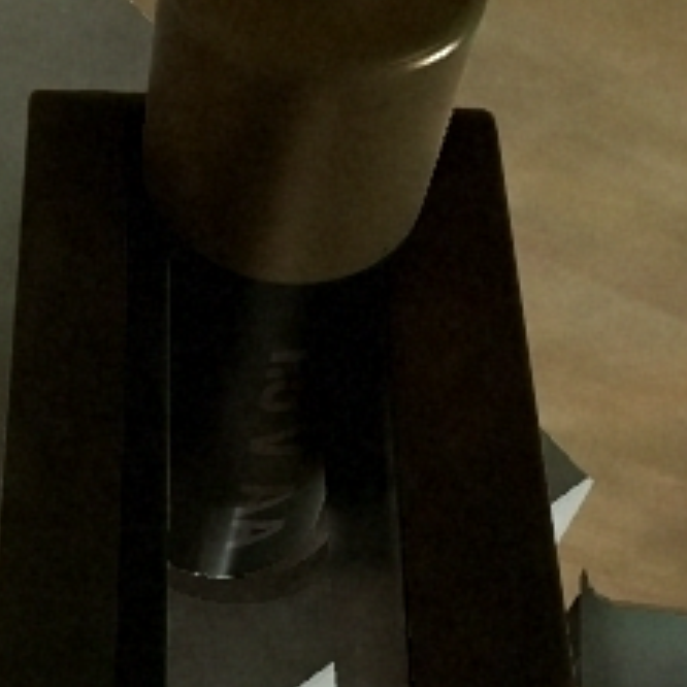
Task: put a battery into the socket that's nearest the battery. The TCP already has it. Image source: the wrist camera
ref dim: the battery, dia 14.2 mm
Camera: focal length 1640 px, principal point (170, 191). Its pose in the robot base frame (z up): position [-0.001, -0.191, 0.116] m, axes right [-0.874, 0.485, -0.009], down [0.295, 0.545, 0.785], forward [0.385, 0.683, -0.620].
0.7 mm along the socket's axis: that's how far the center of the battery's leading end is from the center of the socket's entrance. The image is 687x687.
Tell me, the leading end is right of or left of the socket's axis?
left
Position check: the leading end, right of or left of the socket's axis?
left
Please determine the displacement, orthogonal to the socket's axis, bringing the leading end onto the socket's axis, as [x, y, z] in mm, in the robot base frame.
[-1.0, 0.7, -1.6]
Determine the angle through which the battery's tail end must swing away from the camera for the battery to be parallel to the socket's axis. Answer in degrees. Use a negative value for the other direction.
1
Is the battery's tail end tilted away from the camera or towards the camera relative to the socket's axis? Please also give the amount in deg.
towards, 1 degree
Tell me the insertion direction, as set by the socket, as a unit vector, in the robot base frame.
[0.55, 0.83, 0.00]
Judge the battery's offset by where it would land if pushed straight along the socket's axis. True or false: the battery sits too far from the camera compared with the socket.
False
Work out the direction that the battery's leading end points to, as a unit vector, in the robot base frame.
[0.55, 0.83, -0.01]
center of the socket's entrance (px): (231, 469)
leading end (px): (214, 485)
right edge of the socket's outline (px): (347, 495)
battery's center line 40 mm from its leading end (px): (299, 87)
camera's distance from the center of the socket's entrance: 11.2 cm
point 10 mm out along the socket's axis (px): (248, 391)
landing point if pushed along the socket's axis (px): (213, 490)
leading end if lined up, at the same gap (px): (232, 463)
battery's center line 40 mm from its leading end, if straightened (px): (299, 79)
